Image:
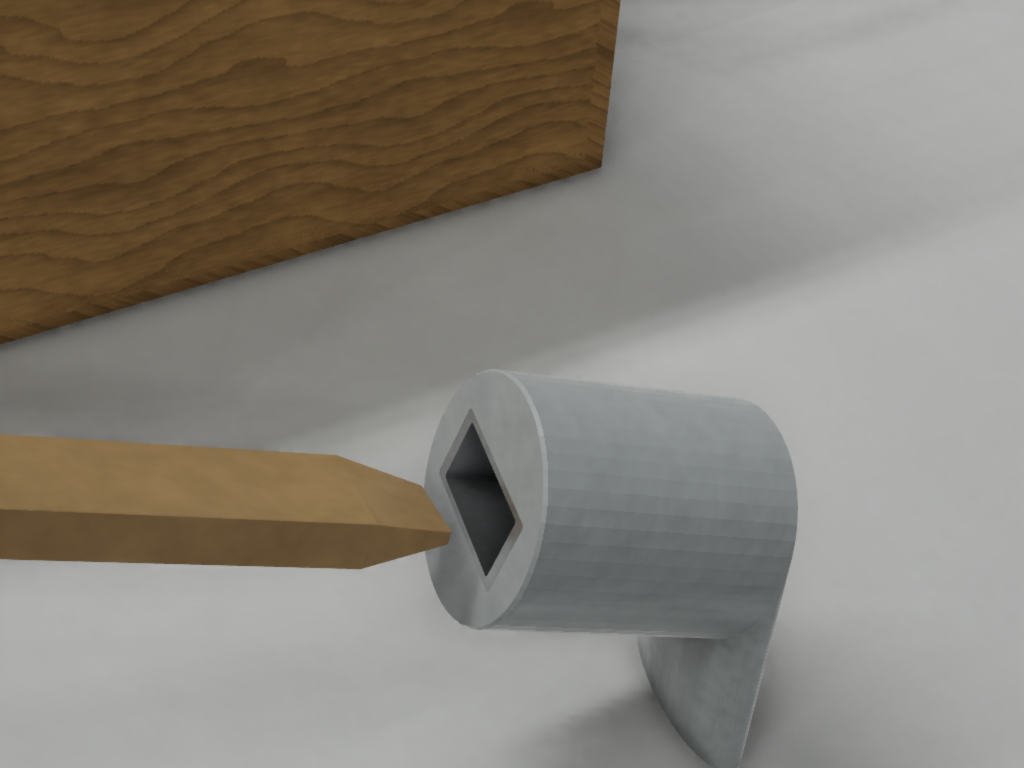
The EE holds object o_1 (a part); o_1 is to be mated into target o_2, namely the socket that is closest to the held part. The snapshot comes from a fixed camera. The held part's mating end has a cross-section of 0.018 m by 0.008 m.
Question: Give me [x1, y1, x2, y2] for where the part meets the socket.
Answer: [0, 168, 600, 768]
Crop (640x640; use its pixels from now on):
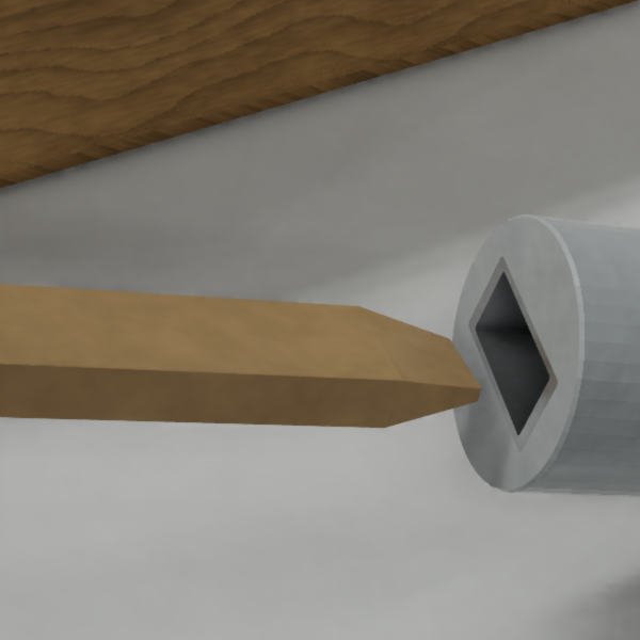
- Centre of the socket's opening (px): (510, 352)
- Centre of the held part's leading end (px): (464, 370)
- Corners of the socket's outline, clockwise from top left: (503, 270), (550, 377), (518, 437), (474, 328)
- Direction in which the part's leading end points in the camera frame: [0.87, 0.08, 0.49]
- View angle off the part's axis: 62.9 degrees
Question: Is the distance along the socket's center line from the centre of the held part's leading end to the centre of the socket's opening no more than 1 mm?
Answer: No
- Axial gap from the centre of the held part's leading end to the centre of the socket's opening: 5.6 mm
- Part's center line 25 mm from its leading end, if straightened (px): (294, 357)
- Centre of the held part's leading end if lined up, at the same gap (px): (474, 349)
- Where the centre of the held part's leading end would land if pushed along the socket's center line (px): (500, 372)
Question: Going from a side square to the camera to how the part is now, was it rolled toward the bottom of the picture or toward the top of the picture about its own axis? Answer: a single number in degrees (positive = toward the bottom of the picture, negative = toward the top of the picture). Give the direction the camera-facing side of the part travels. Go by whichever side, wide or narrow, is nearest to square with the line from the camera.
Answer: +32.6
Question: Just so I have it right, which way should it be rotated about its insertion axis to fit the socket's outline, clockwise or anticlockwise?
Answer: Clockwise
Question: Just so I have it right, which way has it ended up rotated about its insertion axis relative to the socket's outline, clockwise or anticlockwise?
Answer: Anticlockwise
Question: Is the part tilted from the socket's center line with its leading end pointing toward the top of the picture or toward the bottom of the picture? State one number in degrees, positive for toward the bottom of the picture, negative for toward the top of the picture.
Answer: -1.3
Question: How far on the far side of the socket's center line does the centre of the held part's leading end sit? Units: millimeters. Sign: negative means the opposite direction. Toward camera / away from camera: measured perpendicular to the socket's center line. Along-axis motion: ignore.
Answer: +2.6
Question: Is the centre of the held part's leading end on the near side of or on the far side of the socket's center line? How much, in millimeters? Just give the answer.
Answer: 2.6 mm to the far side
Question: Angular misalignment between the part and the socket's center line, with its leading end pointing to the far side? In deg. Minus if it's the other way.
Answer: +0.7
